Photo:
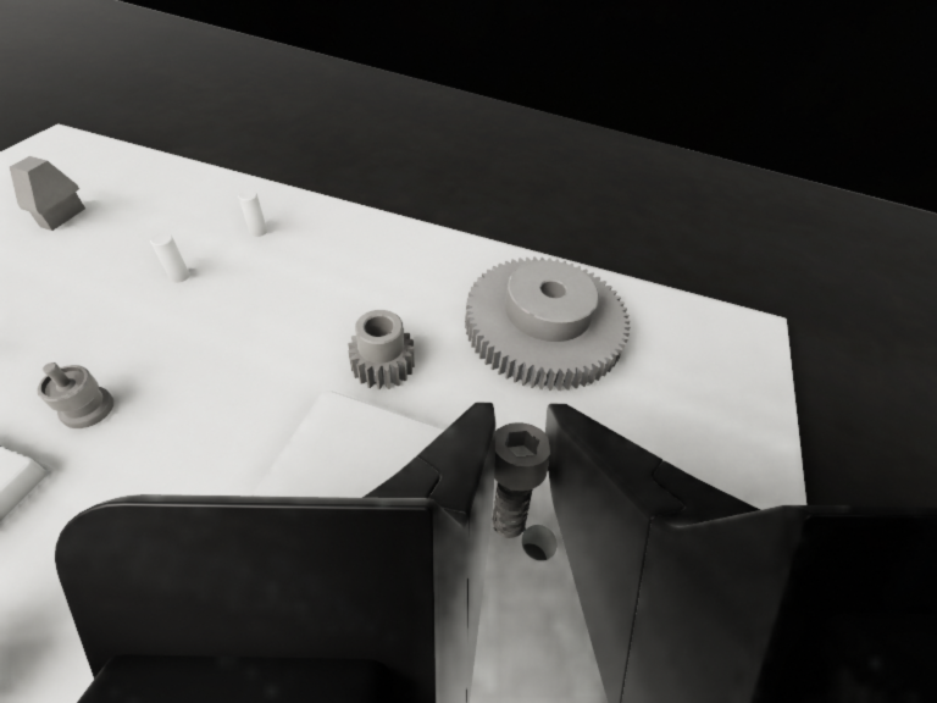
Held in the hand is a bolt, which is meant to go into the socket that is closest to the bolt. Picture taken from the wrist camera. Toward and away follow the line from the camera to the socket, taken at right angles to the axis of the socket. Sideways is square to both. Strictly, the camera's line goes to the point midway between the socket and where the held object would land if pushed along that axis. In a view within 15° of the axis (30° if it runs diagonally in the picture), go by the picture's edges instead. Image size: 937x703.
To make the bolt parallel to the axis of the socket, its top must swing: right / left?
right
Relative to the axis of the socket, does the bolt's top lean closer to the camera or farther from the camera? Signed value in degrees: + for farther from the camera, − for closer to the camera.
11
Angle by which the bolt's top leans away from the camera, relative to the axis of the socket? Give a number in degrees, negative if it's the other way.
11
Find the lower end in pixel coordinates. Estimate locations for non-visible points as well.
(508, 523)
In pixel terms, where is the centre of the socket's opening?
(539, 542)
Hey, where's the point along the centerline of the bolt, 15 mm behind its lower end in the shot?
(515, 483)
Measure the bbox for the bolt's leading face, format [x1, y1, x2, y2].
[491, 509, 525, 538]
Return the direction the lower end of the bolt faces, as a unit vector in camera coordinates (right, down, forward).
[-0.05, 0.80, 0.59]
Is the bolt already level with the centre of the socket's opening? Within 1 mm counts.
no
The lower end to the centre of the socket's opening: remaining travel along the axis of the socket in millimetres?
9.4 mm
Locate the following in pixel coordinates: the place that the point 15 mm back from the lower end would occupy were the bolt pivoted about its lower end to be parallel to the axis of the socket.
(517, 497)
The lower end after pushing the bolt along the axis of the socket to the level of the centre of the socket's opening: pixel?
(503, 537)
